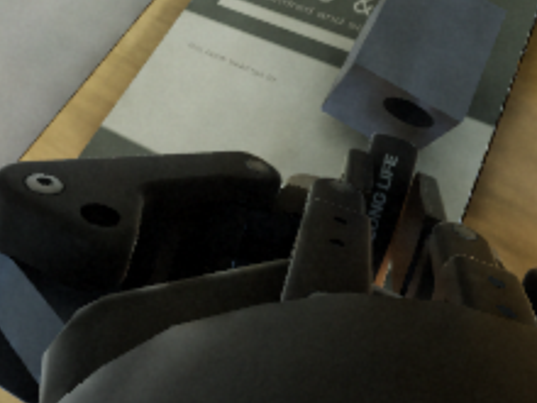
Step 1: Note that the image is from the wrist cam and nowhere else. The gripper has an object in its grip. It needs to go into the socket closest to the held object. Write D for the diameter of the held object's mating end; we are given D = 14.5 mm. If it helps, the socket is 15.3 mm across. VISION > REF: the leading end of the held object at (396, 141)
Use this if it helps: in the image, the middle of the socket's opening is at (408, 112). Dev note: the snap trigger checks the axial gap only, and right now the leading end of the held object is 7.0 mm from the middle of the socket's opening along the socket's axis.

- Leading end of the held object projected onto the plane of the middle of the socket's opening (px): (405, 121)
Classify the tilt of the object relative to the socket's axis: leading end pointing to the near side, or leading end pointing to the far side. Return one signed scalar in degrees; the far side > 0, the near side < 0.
-10
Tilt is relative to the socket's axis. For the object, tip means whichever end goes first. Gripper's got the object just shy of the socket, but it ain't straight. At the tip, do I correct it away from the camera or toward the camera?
Away
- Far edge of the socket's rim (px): (403, 122)
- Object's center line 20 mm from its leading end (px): (377, 211)
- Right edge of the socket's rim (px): (433, 125)
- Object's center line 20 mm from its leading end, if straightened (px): (368, 205)
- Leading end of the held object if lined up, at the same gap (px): (398, 133)
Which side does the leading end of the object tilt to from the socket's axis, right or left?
Left
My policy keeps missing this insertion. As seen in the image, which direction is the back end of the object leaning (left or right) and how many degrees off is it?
Right, 8 degrees
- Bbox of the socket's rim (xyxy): [383, 97, 433, 128]
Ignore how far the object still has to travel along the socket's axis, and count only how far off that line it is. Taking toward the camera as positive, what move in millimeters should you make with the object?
6 mm
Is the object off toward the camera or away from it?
away
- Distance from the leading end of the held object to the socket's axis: 6 mm
